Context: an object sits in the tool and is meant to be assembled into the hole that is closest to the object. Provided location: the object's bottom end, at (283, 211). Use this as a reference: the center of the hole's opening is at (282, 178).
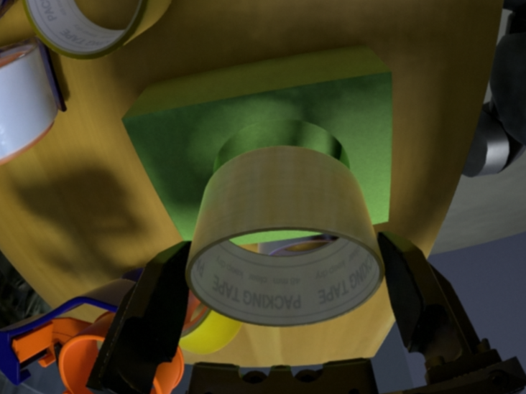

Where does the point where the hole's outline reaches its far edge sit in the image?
(284, 224)

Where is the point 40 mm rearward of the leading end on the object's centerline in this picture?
(285, 279)

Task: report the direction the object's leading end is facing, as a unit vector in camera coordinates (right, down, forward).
[-0.04, -0.50, 0.87]

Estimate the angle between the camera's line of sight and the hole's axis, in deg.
40 deg

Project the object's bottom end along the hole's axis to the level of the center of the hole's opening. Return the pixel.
(281, 169)

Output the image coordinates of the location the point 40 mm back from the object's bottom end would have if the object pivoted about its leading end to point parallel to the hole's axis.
(287, 279)

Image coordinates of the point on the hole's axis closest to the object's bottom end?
(284, 221)

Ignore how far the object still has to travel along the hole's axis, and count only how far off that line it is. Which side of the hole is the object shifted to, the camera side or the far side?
The camera side, 7.1 mm.
